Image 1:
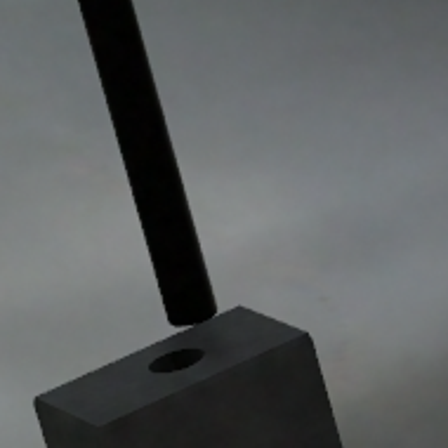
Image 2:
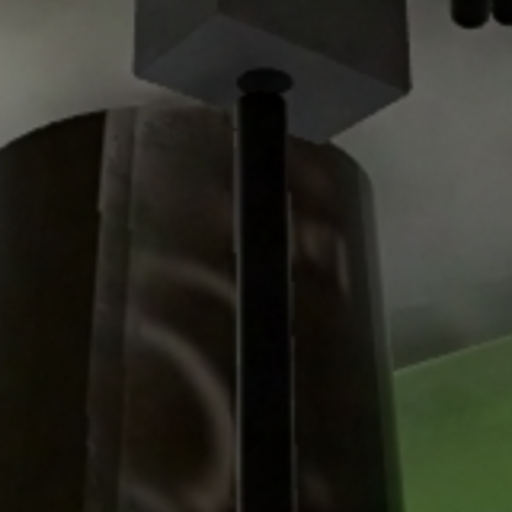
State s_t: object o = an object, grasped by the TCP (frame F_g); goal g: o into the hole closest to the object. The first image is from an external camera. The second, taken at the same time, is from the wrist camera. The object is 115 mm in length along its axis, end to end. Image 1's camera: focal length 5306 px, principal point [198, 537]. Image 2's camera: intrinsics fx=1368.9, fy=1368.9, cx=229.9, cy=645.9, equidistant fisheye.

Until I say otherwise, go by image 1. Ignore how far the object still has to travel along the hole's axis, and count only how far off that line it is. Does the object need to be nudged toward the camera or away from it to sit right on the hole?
Away from it

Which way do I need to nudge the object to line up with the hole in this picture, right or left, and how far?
Left, 2.4 mm

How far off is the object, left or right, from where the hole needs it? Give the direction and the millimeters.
2.4 mm right
